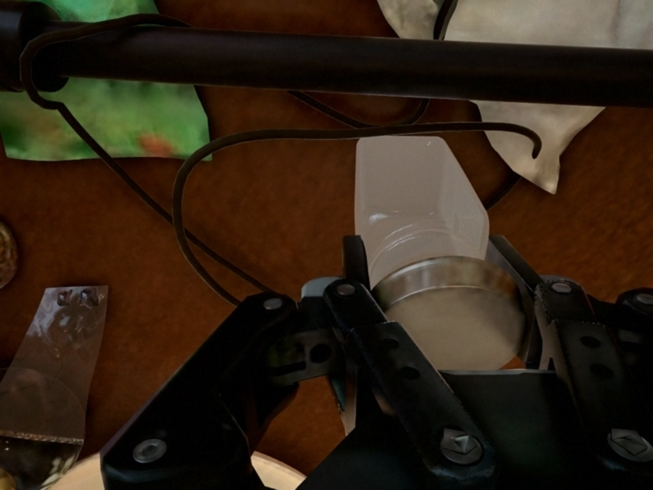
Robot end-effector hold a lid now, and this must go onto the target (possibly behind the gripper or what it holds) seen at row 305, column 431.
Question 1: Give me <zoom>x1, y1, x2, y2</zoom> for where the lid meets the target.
<zoom>300, 170, 530, 400</zoom>
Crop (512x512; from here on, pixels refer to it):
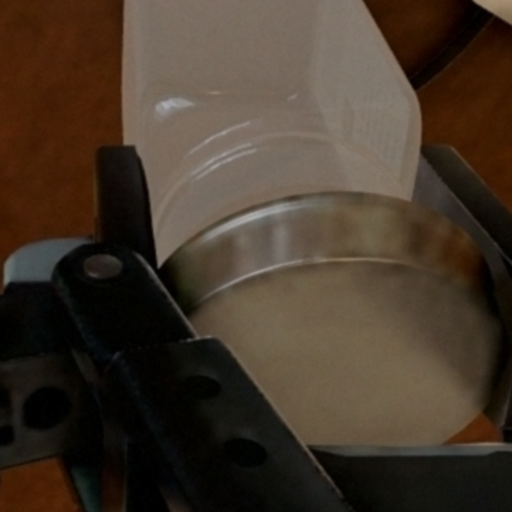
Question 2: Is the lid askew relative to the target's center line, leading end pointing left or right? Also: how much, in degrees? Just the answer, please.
Right, 4°
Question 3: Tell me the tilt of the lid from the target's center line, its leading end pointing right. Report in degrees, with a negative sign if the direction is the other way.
4
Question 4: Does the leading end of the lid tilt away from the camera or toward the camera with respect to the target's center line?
Toward
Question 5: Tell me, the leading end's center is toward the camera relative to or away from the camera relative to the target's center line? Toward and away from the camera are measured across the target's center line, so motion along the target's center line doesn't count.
Toward
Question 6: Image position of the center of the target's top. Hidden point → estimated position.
x=292, y=301
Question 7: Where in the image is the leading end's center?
x=311, y=316
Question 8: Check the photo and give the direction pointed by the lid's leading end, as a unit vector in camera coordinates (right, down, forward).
[0.01, -0.66, 0.75]
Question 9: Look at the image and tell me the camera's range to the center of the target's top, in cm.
15.1 cm
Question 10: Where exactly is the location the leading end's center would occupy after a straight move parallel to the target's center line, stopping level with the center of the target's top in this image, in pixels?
x=302, y=288
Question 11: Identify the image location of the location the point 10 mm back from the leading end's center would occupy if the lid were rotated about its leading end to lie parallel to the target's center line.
x=326, y=366
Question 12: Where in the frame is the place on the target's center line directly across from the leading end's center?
x=301, y=329
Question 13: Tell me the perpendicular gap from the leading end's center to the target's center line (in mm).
2.4 mm
